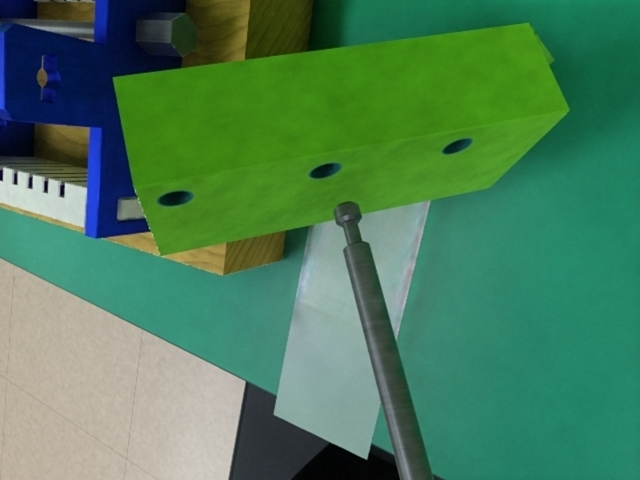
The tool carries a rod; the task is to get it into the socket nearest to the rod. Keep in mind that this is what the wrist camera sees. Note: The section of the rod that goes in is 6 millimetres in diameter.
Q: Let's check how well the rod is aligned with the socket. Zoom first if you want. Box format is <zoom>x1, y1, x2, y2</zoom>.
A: <zoom>240, 100, 470, 330</zoom>
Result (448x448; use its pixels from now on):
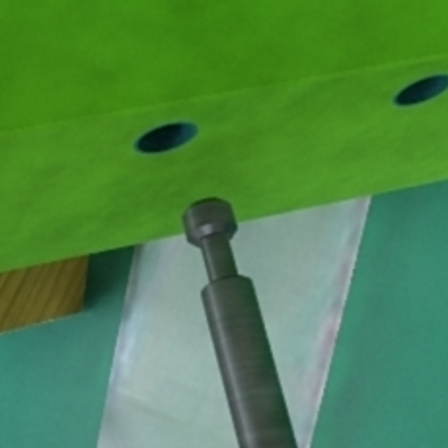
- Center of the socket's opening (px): (165, 138)
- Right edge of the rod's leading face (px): (230, 199)
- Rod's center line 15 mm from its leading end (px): (237, 328)
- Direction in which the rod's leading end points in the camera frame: [-0.21, -0.91, 0.37]
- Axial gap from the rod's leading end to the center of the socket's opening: 7.1 mm
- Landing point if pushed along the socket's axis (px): (187, 151)
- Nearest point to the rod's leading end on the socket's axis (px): (183, 196)
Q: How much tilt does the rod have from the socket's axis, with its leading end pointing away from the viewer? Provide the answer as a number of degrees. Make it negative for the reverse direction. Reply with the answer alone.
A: 5
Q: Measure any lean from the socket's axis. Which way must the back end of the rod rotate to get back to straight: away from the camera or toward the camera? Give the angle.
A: Away from the camera, 5°
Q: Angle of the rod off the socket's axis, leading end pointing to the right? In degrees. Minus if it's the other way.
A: 2
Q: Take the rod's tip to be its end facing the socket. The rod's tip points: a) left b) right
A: b
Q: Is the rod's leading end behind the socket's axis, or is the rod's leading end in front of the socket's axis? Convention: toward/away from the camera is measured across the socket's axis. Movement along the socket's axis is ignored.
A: Behind
